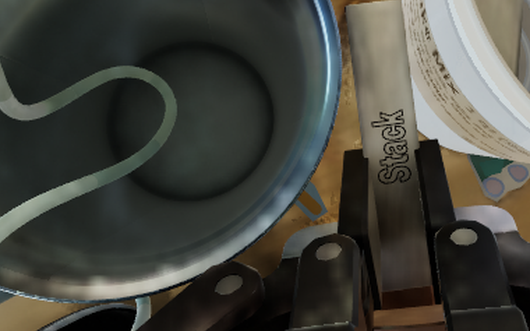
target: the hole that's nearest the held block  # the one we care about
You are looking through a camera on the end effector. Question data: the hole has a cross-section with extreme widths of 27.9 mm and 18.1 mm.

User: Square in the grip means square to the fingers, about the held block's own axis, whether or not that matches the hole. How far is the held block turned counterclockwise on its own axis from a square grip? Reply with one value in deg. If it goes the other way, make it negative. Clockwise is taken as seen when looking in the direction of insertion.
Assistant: +5
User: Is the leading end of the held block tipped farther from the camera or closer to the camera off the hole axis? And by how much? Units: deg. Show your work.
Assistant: If it were straight, the held block would be seen about 80° from end-on
It's seen about 69° from end-on
Its tail end leans 80 - 69 = 11° closer to the camera, so its leading end points farther from the camera
So: farther, 11°
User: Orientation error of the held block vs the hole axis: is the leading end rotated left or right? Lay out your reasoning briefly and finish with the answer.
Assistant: Leading end at (404, 272)
50 mm back along its center line: (382, 96)
If it were straight, that would be at (390, 97)
The difference has a component of 7.2 px left
At about 3.47 px/mm, that's 7.2 / 3.47 = 2.1 mm
Its tail end leans asin(2.1 / 50) = 2° that way, so its leading end points right
So: right
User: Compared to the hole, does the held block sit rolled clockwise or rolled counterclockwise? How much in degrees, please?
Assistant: clockwise, 3°
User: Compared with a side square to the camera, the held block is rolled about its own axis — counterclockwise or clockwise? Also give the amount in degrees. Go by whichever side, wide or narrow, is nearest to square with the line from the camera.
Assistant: counterclockwise, 3°
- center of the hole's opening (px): (407, 295)
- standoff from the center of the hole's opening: 6.2 mm
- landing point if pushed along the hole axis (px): (406, 295)
